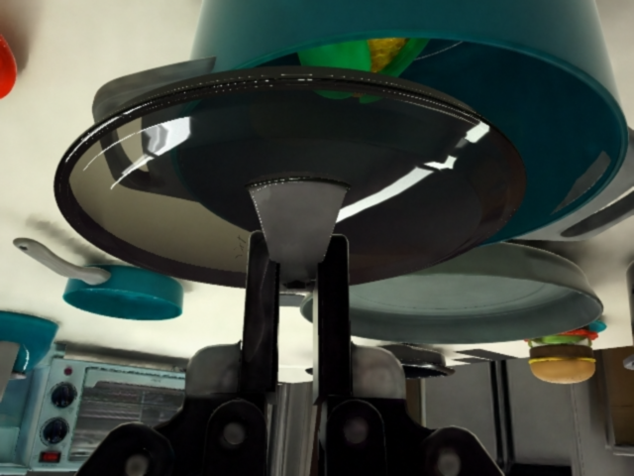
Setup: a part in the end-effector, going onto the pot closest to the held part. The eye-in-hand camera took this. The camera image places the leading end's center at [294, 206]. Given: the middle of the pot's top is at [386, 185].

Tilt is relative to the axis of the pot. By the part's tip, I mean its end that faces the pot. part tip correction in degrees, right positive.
5
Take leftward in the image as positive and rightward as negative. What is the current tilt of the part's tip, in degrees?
5°
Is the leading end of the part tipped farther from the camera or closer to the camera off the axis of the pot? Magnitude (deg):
1° farther
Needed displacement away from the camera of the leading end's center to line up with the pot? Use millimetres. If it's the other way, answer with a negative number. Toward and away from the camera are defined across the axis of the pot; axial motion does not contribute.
1.5
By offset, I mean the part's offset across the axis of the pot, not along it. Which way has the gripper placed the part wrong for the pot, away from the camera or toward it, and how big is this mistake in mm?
Toward the camera, 1.5 mm.
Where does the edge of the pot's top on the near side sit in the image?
[418, 30]
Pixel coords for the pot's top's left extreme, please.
[176, 178]
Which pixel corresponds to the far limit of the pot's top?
[371, 256]
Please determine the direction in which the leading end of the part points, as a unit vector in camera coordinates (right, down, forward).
[-0.04, -0.92, 0.39]
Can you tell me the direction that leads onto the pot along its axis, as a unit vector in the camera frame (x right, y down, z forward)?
[0.05, -0.93, 0.36]
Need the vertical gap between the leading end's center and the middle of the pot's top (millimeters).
7.7
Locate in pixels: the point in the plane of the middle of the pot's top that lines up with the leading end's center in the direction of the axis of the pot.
[296, 180]
